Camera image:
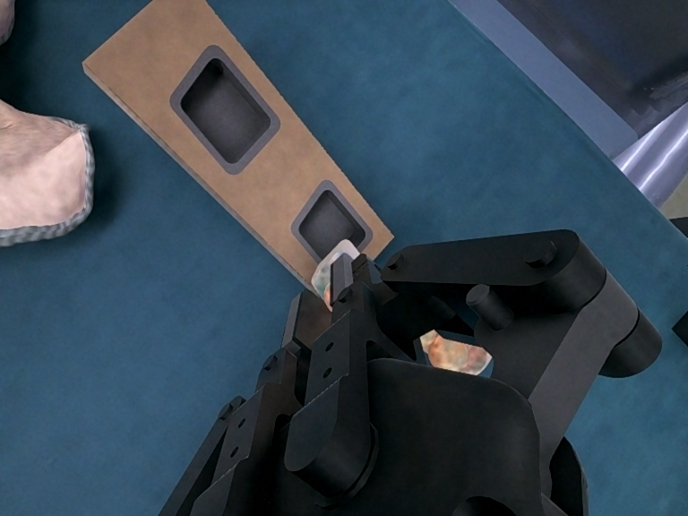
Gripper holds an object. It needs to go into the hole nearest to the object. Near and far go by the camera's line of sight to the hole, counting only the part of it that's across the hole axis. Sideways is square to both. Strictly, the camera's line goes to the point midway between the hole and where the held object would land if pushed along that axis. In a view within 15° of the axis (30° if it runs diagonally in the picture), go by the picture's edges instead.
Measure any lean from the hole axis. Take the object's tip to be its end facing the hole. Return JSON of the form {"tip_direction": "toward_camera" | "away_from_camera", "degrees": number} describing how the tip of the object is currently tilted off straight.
{"tip_direction": "away_from_camera", "degrees": 28}

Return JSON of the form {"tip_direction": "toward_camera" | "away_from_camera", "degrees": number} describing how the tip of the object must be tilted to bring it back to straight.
{"tip_direction": "toward_camera", "degrees": 28}

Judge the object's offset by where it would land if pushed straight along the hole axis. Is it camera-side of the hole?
No.

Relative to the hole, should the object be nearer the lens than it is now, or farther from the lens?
Nearer

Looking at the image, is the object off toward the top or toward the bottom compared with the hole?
It's off toward the bottom of the image.

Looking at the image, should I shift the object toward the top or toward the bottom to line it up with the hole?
Shift it toward the top of the image.

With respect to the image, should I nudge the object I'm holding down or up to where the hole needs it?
up

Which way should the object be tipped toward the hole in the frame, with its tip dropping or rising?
dropping
